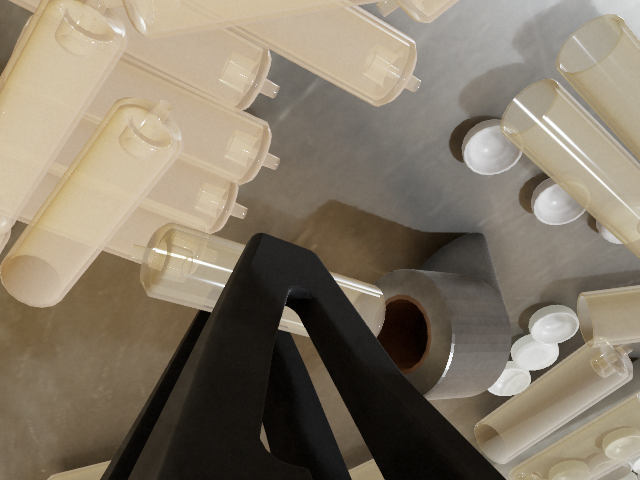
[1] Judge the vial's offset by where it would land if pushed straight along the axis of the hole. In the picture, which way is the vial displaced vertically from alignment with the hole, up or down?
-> Up

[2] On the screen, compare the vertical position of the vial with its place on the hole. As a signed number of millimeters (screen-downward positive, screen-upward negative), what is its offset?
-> -3.5 mm

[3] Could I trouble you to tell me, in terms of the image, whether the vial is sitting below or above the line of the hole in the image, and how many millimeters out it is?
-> Above, 3.5 mm

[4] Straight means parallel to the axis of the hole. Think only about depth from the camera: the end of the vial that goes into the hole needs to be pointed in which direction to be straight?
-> Away from the camera

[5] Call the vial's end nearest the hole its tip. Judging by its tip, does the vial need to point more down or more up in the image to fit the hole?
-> up

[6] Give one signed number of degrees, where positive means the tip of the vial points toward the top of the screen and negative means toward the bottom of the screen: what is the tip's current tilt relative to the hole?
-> -12

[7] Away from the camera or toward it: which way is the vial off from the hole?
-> away
